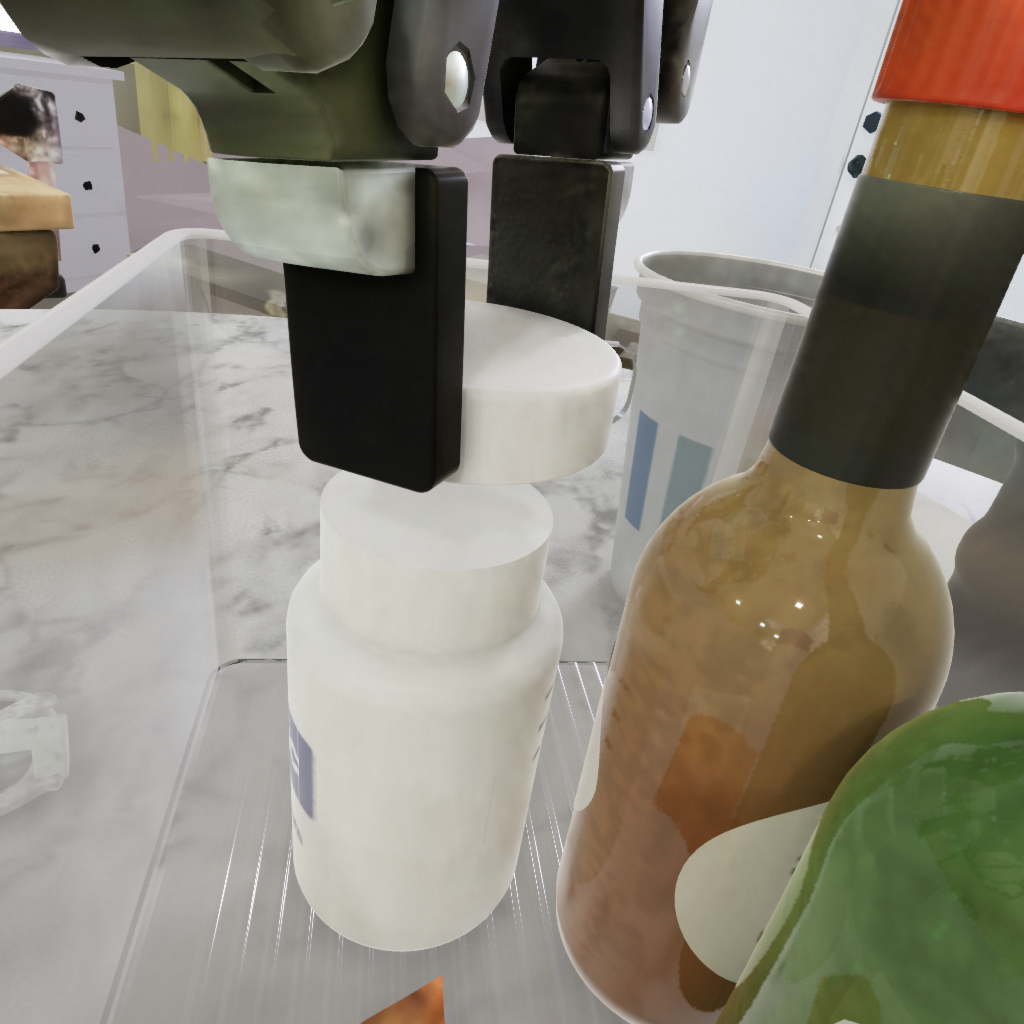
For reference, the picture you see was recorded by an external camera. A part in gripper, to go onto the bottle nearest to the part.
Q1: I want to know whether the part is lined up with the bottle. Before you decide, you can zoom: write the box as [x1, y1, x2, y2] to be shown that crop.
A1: [170, 230, 600, 660]
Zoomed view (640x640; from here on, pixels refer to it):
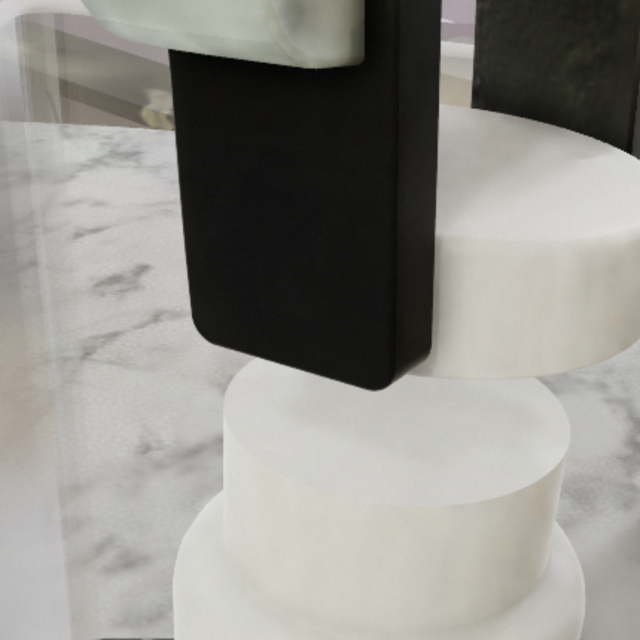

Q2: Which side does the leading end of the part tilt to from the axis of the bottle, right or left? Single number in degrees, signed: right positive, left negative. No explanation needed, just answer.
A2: 0

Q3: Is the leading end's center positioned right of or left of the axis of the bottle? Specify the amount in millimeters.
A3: 2.8 mm right

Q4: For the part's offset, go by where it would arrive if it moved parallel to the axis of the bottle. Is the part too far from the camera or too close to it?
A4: Too close to the camera, by 1.6 mm.
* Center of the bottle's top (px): (401, 407)
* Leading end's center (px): (439, 281)
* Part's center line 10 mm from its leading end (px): (449, 193)
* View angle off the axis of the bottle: 61°
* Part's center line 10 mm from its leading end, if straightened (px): (449, 193)
